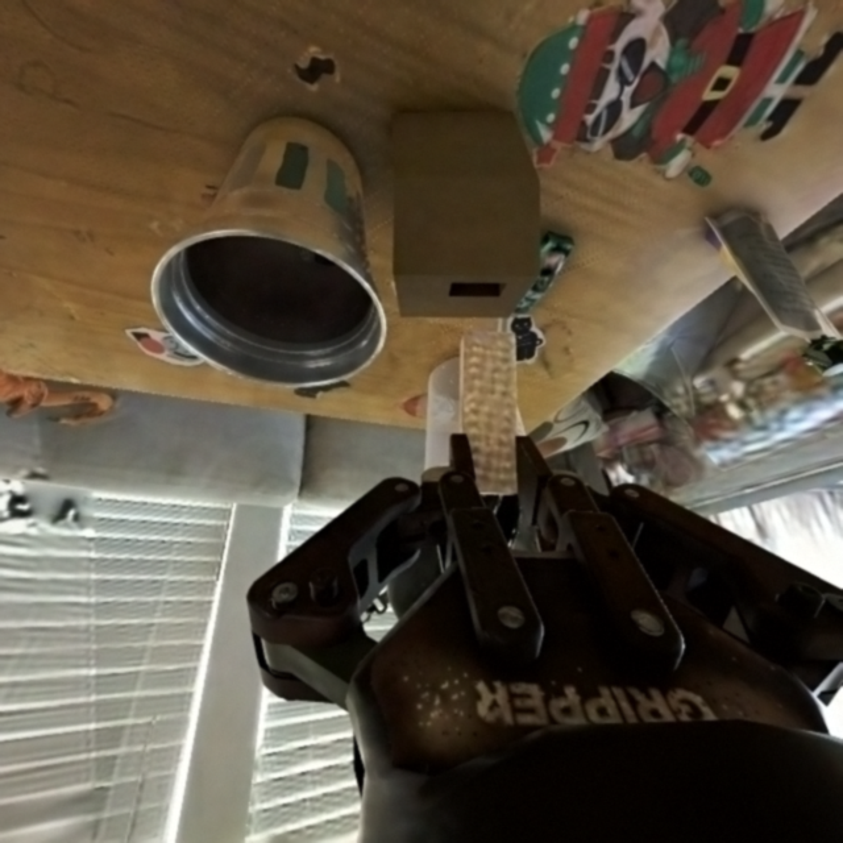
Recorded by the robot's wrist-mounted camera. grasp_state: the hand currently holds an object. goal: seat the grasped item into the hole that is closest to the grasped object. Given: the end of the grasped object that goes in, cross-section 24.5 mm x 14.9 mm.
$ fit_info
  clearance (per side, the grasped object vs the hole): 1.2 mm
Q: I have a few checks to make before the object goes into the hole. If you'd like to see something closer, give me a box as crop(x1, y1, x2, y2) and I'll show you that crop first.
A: crop(320, 180, 700, 560)
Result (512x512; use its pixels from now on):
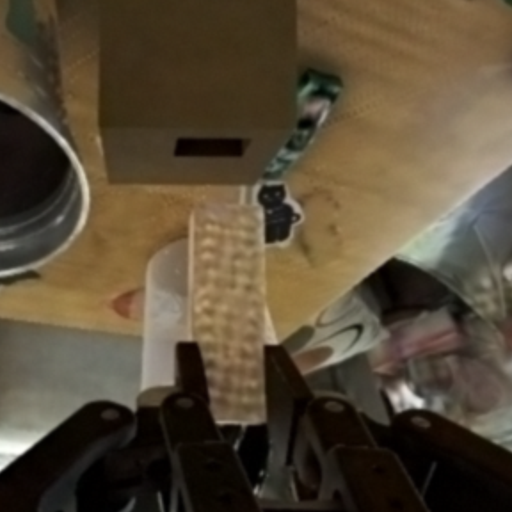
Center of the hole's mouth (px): [211, 147]
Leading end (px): [225, 212]
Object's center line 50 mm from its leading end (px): [225, 348]
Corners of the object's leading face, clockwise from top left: [194, 201], [264, 205], [253, 222], [188, 219]
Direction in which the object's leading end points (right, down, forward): [0.04, -0.97, 0.22]
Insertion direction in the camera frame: [0.01, -1.00, 0.05]
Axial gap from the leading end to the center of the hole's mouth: 25 mm
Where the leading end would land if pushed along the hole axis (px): [225, 144]
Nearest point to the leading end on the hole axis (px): [211, 215]
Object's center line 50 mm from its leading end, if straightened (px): [225, 351]
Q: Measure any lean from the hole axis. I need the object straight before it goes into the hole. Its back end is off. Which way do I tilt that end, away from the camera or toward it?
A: Away from the camera.
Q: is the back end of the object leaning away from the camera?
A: no
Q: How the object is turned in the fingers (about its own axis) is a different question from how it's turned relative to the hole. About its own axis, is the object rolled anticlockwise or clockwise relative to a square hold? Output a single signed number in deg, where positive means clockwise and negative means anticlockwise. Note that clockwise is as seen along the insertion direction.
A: 1
